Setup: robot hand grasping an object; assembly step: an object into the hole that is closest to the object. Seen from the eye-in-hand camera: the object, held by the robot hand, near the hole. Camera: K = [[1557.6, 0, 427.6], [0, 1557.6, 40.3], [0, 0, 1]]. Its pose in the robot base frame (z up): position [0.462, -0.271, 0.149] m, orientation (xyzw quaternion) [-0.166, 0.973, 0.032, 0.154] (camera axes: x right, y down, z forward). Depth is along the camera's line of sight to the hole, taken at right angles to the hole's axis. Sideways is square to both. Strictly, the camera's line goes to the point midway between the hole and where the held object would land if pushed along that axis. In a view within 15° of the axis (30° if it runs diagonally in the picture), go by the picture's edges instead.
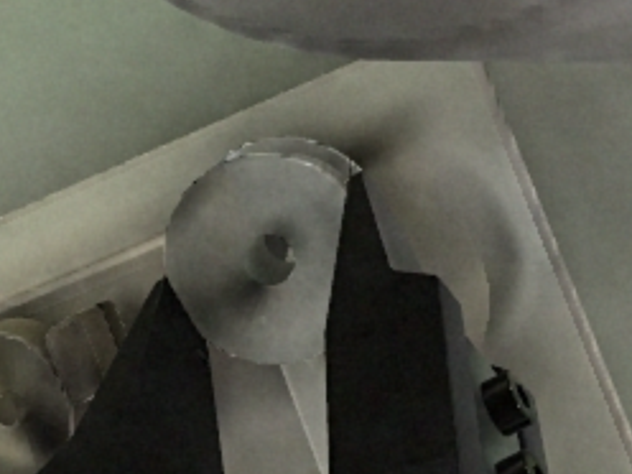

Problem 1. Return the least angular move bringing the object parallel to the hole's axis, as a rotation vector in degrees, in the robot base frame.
[4, 12, 0]
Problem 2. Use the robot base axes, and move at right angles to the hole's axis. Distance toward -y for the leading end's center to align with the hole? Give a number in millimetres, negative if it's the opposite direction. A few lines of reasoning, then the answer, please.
Move toward the bottom of the picture ≈ 11.2 mm, along [-0.68, 0.74, 0.00]
Move further from the camera ≈ -7.2 mm, along [0.74, 0.68, 0.00]
y: 11.2 × 0.74 + -7.2 × 0.68 = 3.4 mm
Answer: -3.4
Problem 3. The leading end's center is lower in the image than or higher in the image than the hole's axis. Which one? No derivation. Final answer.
higher
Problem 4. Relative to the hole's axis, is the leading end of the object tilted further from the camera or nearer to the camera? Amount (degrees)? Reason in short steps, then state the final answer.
Leading end at (289, 236)
10 mm back along its center line: (269, 259)
If it were straight, that would be at (255, 247)
The difference has a component of 8.2 px nearer to the camera
At about 7.72 px/mm, that's 8.2 / 7.72 = 1.1 mm
Its back end leans asin(1.1 / 10) = 6° that way, so its leading end points further from the camera
Answer: 6 degrees further
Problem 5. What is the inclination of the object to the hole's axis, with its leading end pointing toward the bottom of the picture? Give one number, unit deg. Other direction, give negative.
-11
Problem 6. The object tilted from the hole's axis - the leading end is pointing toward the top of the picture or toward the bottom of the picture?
up
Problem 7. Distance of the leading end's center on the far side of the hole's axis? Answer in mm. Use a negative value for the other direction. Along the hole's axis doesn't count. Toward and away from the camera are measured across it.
7.2
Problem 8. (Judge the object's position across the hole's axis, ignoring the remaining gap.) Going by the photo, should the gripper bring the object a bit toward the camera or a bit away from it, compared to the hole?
A bit toward the camera, 7.2 mm.
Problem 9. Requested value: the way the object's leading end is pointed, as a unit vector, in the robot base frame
[0.20, -0.07, -0.98]
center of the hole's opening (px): (383, 296)
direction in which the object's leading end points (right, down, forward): [0.14, -0.14, 0.98]
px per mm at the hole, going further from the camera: 7.5
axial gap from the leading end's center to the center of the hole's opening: 3.8 mm
